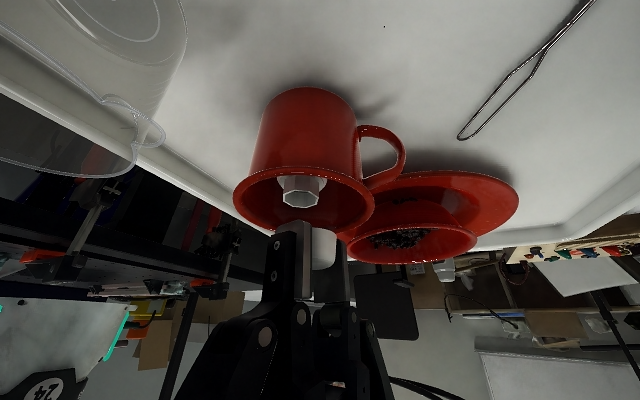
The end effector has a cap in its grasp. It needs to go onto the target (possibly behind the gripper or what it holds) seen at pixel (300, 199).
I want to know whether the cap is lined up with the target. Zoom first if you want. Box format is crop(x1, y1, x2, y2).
crop(240, 160, 350, 270)
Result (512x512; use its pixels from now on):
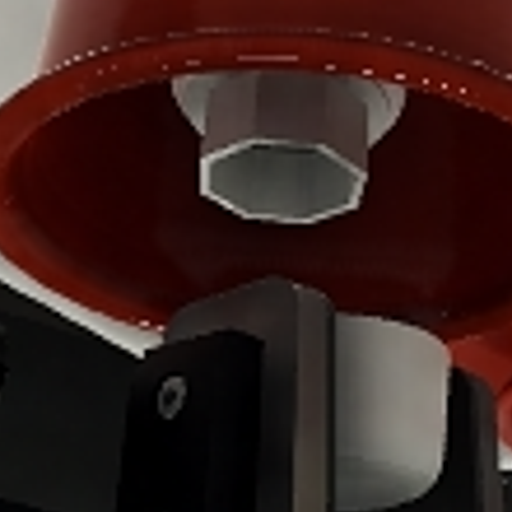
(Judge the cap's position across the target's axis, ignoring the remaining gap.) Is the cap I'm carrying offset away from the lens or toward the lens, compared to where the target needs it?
It's offset toward the lens.
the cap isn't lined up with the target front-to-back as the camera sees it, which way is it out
forward, toward the camera
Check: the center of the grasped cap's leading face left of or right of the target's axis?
Right
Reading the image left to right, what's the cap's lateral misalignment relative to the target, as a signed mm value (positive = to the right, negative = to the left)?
+8 mm
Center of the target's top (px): (281, 183)
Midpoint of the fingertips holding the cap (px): (345, 343)
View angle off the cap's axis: 71 deg
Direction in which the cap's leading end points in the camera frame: [0.00, -0.87, 0.49]
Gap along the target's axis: 30 mm
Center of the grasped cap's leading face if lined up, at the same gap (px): (266, 373)
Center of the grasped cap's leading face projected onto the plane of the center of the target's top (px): (335, 162)
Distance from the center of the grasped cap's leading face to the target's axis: 11 mm
